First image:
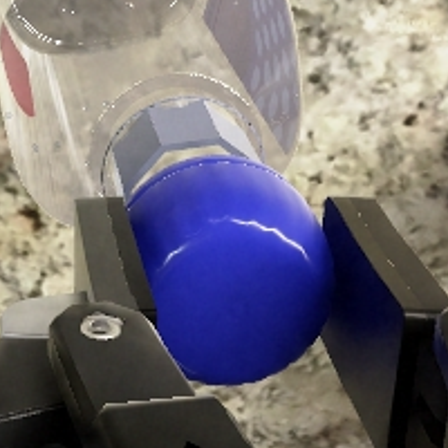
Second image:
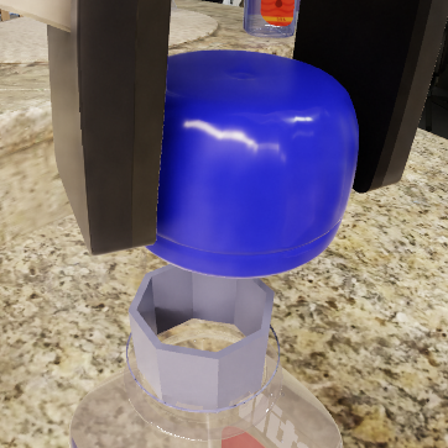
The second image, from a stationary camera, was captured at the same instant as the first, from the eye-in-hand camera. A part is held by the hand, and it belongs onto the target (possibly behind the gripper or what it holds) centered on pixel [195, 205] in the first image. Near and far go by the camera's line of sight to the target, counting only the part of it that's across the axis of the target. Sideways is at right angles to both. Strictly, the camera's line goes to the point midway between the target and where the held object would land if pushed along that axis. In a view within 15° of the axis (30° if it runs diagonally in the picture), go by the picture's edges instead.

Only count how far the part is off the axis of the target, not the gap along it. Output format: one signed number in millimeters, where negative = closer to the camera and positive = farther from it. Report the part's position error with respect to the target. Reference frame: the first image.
-5.2
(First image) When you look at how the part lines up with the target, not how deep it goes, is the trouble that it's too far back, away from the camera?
No
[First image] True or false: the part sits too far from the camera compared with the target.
False
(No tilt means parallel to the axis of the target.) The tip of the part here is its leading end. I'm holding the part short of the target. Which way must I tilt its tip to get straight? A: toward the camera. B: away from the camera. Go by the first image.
A
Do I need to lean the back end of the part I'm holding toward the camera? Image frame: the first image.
No.
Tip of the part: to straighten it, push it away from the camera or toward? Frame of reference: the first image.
Toward
